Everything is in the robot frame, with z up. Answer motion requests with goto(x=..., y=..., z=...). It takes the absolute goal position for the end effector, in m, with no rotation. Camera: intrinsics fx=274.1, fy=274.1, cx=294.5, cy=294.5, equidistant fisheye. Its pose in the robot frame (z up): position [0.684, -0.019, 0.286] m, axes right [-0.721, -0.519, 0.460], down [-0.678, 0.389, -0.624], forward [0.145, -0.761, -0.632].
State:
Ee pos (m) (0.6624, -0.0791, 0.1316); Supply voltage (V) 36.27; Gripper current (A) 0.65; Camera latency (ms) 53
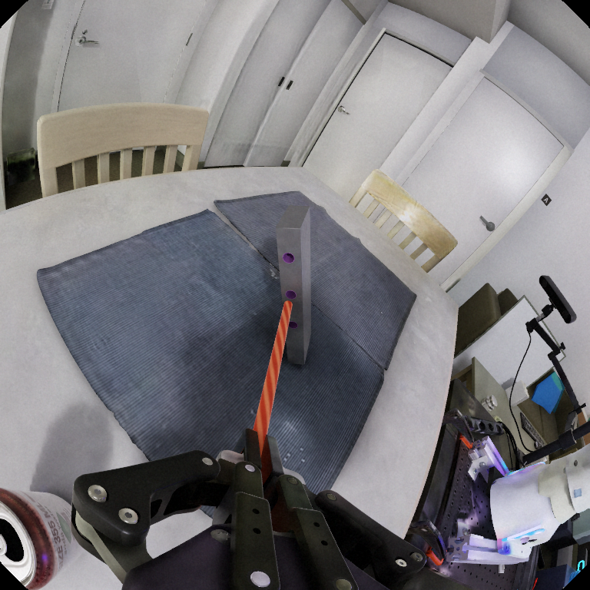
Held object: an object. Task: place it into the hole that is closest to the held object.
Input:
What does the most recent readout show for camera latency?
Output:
53 ms
